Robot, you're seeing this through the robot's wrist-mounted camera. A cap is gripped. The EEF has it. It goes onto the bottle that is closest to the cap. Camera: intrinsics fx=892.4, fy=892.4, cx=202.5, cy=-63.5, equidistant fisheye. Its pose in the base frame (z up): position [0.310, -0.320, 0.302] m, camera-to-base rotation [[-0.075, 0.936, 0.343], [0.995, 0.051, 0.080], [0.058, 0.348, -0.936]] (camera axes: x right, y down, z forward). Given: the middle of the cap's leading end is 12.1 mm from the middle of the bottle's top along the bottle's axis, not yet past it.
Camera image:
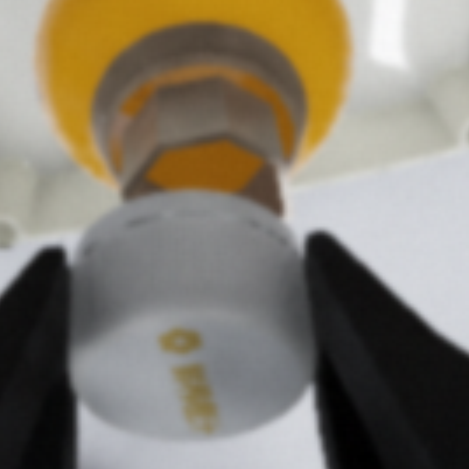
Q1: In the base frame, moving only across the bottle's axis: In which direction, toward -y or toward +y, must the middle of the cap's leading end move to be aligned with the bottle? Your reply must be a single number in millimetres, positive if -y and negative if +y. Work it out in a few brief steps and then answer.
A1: Move to the right ≈ 3.8 mm, along [-0.14, 0.99, 0.00]
Move further from the camera ≈ -1.7 mm, along [0.99, 0.14, 0.00]
y: 3.8 × 0.99 + -1.7 × 0.14 = 3.5 mm
Answer: -3.5
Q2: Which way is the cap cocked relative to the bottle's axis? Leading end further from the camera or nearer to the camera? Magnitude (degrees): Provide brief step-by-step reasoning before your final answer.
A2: If it were straight, the cap would be seen about 42° from end-on
It's seen about 49° from end-on
Its tail end leans 49 - 42 = 7° further from the camera, so its leading end points nearer to the camera
Answer: Nearer, 7°
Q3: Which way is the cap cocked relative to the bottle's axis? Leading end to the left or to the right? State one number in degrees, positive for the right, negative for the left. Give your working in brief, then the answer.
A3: Leading end at [187, 269]
10 mm back along its center line: [190, 327]
If it were straight, that would be at [190, 321]
The difference has a component of 1.0 px to the left
At about 7.93 px/mm, that's 1.0 / 7.93 = 0.1 mm
Its tail end leans asin(0.1 / 10) = 1° that way, so its leading end points to the right
Answer: 1
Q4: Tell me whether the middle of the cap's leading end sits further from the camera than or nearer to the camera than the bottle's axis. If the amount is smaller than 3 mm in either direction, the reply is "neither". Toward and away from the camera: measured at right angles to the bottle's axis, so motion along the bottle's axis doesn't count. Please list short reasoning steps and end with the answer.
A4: Leading end at [187, 269], bottle at [209, 204]
Gap along the axis ≈ 12.1 mm
Pushed straight on, it lands at [183, 215]
Its miss has a component of 8.8 px further from the camera
Scale that way ≈ 5.34 px/mm
Offset = 8.8 / 5.34 = 1.6 mm
Answer: neither
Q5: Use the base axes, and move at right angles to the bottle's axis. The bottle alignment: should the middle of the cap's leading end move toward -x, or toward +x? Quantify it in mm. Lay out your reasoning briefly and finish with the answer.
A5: Move to the right ≈ 3.8 mm, along [-0.14, 0.99, 0.00]
Move further from the camera ≈ -1.7 mm, along [0.99, 0.14, 0.00]
x: 3.8 × -0.14 + -1.7 × 0.99 = -2.2 mm
Answer: -x, 2.2 mm
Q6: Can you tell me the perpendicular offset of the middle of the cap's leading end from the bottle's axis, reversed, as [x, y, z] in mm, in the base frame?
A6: [-2.2, 3.6, 0.0]
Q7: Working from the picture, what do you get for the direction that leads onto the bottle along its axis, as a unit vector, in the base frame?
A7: [0.00, 0.00, -1.00]
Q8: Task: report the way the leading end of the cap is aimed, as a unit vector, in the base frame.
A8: [-0.13, -0.01, -0.99]
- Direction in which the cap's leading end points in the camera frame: [-0.05, -0.46, 0.88]
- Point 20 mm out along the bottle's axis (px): [219, 298]
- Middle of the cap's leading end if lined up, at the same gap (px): [214, 258]
